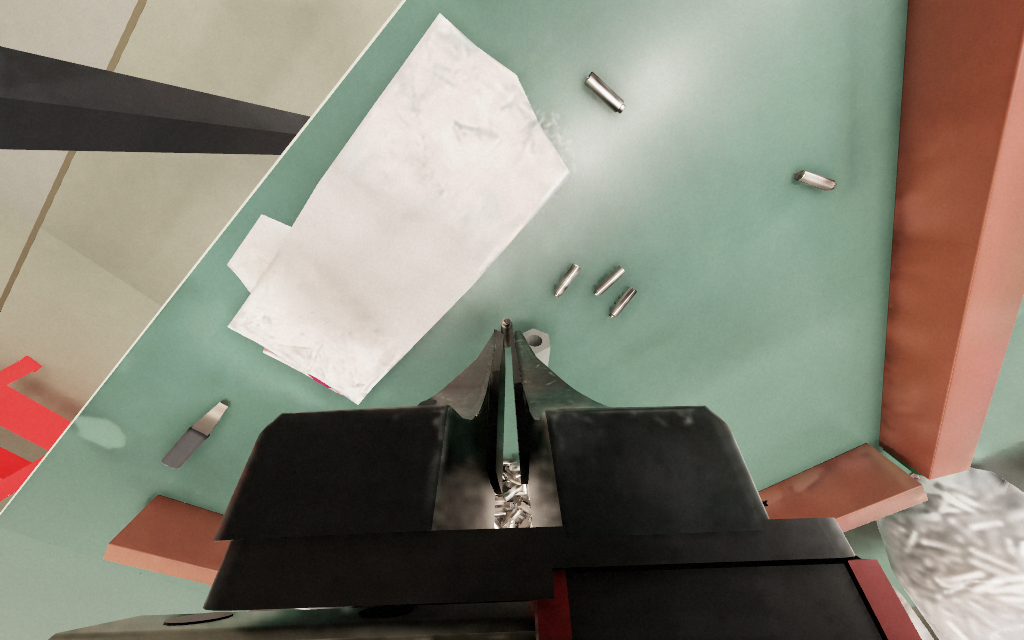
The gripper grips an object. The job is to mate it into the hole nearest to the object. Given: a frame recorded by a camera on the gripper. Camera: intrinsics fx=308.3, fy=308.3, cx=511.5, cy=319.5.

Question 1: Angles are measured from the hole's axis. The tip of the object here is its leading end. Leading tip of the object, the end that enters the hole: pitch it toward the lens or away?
Toward the lens

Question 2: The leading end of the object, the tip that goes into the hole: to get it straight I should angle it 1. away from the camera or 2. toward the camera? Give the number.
2

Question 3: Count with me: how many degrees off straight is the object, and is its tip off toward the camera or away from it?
14 degrees, away from the camera.

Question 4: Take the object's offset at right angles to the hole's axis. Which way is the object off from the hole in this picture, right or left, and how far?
Left, 14.2 mm

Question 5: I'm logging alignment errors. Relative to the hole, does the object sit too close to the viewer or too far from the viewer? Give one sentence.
It sits too close to the viewer.

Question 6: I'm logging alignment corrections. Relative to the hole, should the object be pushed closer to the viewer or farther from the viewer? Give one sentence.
It should be pushed farther from the viewer.
